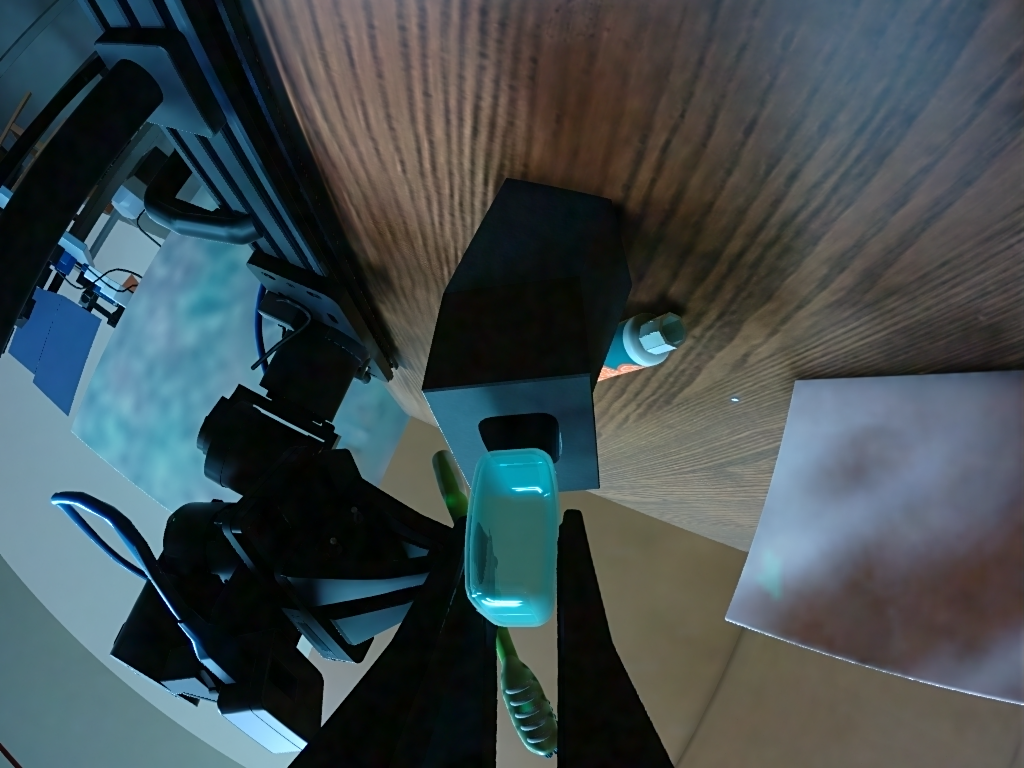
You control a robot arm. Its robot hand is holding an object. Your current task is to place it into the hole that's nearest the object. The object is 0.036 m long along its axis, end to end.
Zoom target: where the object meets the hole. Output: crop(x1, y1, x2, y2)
crop(310, 300, 720, 710)
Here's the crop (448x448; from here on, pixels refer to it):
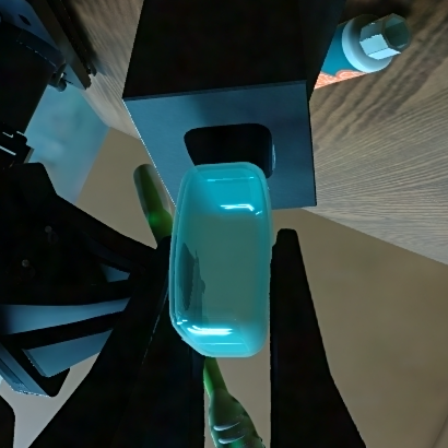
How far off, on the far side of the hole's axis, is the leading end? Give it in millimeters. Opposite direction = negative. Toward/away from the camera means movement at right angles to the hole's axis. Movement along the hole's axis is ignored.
-4
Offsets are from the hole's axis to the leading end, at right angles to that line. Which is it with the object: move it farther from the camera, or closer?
Move it farther from the camera, 4 mm.
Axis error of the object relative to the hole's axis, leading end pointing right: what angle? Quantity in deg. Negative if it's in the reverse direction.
1
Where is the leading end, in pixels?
[230, 185]
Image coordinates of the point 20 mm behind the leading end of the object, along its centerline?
[226, 270]
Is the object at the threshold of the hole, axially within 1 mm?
no
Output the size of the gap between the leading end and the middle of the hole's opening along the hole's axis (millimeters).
11
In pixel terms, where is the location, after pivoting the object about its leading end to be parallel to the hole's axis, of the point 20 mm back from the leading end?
[227, 271]
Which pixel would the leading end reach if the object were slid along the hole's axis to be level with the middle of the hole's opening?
[231, 146]
